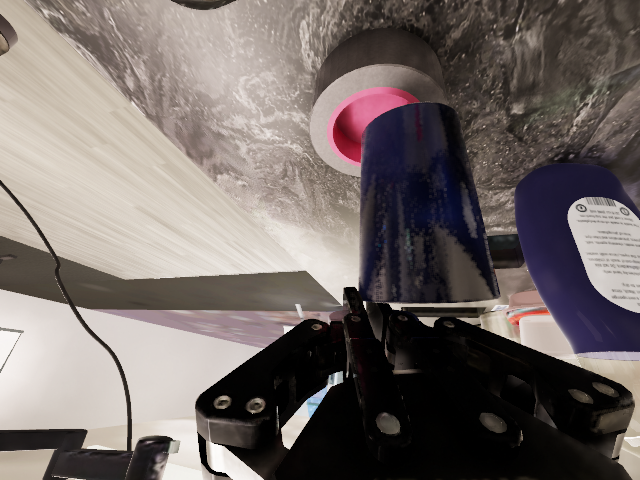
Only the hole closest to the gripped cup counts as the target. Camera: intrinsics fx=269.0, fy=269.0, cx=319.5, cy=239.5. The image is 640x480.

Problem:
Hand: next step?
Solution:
Swing the gripped cup's tail end 19 degrees nearer to the camera, pivoting on its leading end. Shift the gripped cup 22 mm to the left and 18 mm further from the camera. Then push it straight in.

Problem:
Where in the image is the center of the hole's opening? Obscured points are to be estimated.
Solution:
(375, 133)

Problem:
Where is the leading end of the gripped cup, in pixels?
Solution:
(407, 130)

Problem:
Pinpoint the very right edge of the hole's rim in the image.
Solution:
(421, 126)

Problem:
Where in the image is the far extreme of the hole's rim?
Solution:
(378, 163)

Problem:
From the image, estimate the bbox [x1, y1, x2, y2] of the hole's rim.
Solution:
[332, 93, 421, 164]

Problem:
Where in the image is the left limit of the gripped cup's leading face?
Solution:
(361, 138)

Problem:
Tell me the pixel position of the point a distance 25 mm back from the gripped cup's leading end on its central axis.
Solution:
(411, 166)

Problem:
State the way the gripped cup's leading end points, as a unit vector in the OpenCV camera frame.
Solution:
[-0.04, -0.99, 0.15]

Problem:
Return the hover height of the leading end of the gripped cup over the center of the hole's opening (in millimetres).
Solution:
22

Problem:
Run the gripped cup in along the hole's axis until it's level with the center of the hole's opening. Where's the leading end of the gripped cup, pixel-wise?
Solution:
(405, 107)

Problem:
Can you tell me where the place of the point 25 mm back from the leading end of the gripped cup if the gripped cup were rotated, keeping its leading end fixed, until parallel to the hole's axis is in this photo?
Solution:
(410, 159)
